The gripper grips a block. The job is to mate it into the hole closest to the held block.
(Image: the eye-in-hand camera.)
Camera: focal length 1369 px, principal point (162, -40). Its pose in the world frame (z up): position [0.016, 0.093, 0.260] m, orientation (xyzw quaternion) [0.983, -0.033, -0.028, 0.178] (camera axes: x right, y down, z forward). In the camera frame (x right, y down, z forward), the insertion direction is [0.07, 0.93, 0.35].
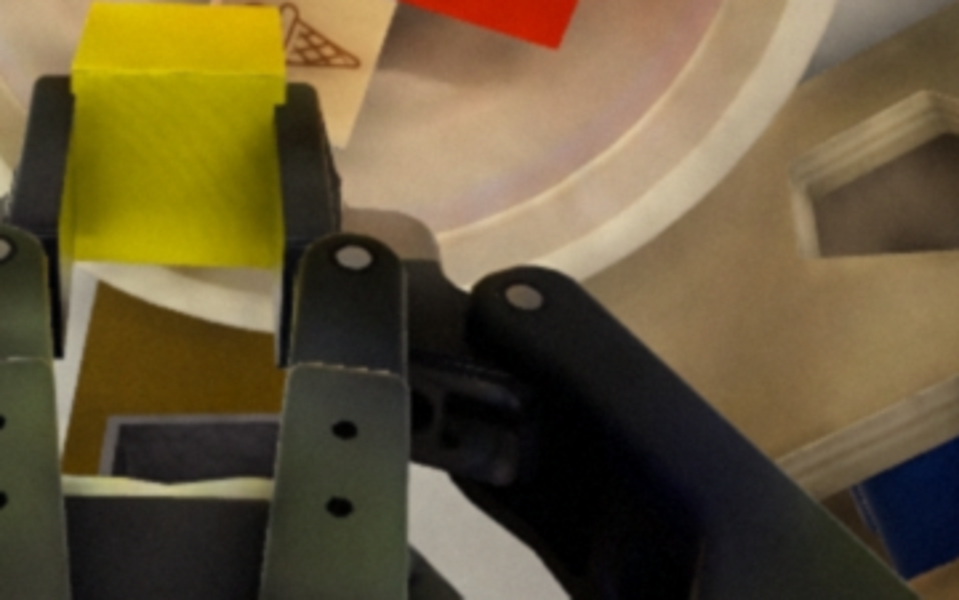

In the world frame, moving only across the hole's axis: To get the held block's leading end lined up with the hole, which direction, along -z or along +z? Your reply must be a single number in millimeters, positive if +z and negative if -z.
-4.1
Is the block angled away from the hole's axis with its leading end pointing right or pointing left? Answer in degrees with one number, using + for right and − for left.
-5.3
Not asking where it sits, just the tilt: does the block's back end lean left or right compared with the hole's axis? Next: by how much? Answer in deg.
right, 5.3°
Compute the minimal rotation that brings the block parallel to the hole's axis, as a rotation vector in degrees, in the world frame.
[4, 0, 5]
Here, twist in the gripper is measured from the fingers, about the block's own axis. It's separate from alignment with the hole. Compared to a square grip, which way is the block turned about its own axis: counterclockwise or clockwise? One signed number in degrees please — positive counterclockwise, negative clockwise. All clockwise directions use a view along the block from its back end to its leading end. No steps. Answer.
-1.5
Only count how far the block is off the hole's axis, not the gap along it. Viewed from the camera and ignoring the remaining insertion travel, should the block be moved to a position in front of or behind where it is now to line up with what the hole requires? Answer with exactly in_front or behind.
behind
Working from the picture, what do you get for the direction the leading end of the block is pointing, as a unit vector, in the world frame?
[-0.09, -0.99, 0.07]
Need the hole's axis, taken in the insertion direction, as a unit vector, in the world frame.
[0.00, -1.00, 0.00]
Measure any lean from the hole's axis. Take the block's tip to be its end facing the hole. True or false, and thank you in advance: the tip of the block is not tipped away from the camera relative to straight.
True
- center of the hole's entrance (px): (201, 485)
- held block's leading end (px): (177, 217)
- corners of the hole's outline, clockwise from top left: (118, 423), (293, 421), (296, 555), (98, 556)
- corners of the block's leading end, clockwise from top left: (90, 171), (271, 178), (278, 270), (70, 262)
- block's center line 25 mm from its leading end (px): (181, 66)
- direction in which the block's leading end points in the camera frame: [-0.02, 0.96, 0.29]
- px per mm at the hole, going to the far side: 4.1
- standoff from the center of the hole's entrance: 55.1 mm
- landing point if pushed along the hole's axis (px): (200, 502)
